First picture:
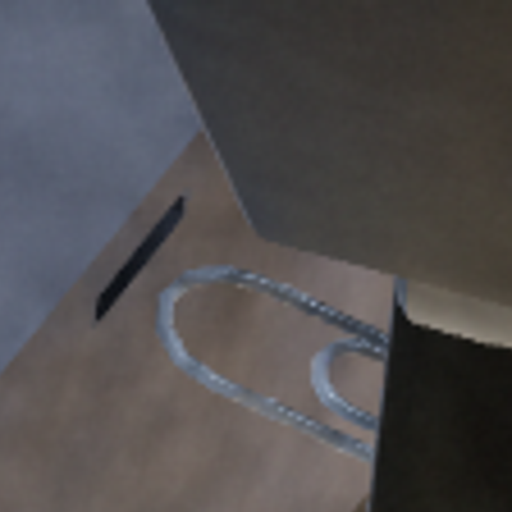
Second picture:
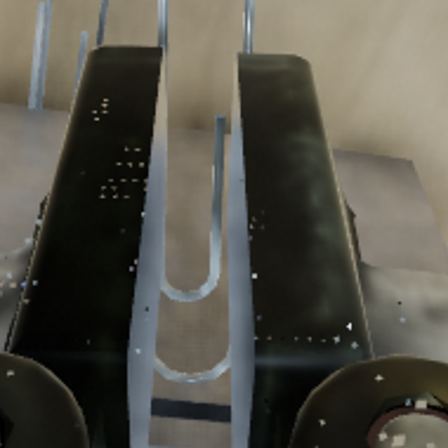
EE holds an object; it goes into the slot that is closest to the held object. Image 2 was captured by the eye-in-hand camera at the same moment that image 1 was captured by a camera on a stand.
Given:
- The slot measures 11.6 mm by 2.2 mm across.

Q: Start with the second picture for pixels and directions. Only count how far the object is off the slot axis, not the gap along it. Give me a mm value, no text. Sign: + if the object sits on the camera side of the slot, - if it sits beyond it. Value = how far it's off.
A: -2.2
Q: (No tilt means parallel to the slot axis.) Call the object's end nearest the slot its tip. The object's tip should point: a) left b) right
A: a
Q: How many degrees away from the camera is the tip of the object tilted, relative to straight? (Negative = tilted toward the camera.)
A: -12°
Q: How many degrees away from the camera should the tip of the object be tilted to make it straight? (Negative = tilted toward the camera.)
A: 12°
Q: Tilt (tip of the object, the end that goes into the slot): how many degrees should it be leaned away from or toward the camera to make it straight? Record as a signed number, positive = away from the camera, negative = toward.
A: 12°
